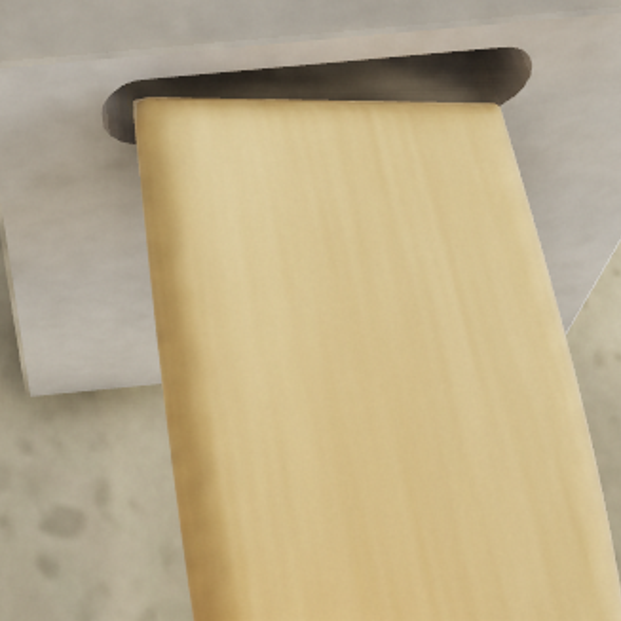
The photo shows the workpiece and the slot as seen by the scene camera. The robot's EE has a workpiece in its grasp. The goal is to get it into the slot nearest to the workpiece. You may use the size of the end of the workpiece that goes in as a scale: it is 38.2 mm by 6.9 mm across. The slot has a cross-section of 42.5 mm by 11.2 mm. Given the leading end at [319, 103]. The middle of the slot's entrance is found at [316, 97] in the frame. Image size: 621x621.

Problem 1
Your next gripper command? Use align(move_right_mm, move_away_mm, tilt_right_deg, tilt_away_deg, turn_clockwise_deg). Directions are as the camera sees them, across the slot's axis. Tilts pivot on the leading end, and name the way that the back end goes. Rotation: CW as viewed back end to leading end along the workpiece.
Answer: align(-0.2, -0.2, 2, -8, -13)
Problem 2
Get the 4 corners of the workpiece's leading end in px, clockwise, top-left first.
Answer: [140, 86], [506, 94], [481, 118], [126, 112]
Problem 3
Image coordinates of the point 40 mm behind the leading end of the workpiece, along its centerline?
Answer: [420, 562]
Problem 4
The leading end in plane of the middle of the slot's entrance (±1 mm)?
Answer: Yes
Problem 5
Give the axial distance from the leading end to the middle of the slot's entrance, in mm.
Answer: 0.7 mm
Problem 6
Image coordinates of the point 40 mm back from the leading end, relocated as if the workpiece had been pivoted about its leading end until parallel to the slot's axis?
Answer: [436, 545]
